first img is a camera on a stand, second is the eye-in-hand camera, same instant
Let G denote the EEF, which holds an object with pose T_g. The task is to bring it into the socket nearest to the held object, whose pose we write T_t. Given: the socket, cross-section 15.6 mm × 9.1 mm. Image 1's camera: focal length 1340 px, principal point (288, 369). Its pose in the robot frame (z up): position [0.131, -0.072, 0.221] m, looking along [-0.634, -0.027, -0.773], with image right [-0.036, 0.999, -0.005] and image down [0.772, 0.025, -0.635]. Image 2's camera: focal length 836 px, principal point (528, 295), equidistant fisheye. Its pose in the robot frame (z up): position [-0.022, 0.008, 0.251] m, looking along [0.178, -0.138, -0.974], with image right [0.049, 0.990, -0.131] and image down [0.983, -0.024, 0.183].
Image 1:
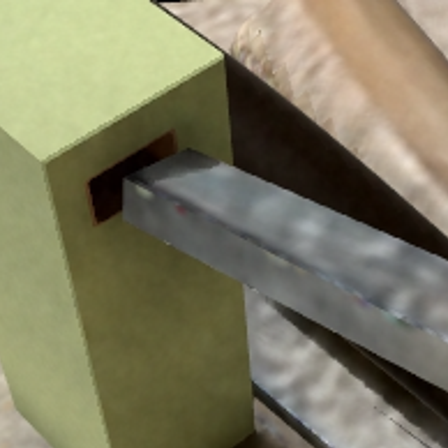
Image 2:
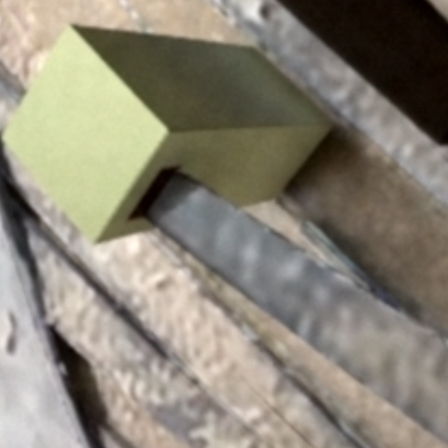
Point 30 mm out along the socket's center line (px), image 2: (240, 283)

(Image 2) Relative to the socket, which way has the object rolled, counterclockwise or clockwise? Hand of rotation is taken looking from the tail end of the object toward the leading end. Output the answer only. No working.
Clockwise

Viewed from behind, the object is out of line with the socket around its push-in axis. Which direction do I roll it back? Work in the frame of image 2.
Counterclockwise
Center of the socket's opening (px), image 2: (154, 193)

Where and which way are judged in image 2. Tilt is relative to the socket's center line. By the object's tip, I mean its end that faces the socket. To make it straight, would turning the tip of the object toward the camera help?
Yes

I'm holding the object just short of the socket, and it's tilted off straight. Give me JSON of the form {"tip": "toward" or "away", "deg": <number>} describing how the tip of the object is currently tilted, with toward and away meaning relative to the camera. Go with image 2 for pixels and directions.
{"tip": "away", "deg": 7.3}
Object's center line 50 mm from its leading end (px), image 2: (335, 313)

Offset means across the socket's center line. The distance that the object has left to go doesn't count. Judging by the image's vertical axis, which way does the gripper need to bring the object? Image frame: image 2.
Down

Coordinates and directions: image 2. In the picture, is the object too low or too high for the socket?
It's too high in the picture.
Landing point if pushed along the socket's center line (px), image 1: (143, 174)
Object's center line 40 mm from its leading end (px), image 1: (375, 289)
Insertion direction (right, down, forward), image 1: [-0.67, -0.57, 0.47]
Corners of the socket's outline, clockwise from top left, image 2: (160, 169), (182, 166), (148, 215), (126, 220)
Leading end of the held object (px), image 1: (152, 182)
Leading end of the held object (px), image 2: (164, 194)
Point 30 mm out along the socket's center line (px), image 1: (266, 287)
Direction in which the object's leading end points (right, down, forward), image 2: [-0.84, -0.54, 0.05]
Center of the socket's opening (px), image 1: (134, 178)
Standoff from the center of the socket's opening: 2 mm
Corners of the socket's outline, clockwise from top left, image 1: (87, 181), (171, 130), (177, 175), (96, 225)

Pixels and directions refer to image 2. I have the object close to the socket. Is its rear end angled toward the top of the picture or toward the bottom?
Top

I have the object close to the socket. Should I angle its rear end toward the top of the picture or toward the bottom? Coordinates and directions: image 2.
Bottom
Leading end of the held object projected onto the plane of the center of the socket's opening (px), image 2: (158, 187)

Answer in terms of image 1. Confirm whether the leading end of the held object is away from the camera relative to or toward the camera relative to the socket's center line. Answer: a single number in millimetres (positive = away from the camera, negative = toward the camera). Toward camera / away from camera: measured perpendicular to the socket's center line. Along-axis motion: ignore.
1

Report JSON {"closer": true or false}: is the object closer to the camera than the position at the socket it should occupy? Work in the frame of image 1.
{"closer": false}
